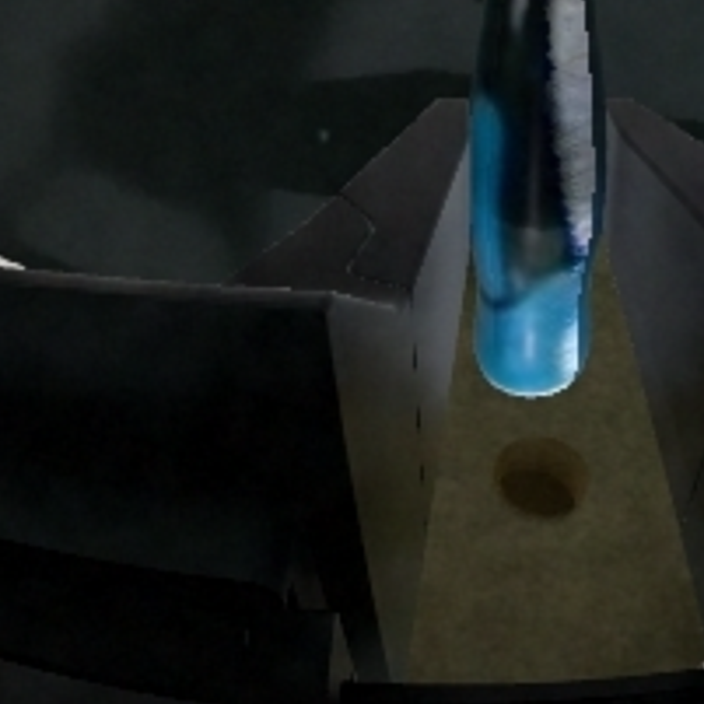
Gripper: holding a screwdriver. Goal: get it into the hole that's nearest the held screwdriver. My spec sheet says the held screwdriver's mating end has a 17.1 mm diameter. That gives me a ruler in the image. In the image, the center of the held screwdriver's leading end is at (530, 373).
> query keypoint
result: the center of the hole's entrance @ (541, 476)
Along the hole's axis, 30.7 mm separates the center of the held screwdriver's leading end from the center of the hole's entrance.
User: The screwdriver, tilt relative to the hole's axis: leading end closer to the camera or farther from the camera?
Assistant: closer
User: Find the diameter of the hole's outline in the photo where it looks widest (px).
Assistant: 99
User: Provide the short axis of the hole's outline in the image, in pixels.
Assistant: 81
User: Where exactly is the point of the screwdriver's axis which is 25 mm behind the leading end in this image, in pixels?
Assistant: (535, 232)
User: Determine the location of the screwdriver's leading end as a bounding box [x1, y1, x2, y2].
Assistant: [483, 345, 577, 403]
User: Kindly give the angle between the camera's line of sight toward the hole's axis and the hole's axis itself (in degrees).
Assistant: 32
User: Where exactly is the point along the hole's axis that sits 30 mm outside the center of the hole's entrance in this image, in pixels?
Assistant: (574, 379)
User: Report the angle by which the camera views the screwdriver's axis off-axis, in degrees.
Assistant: 51
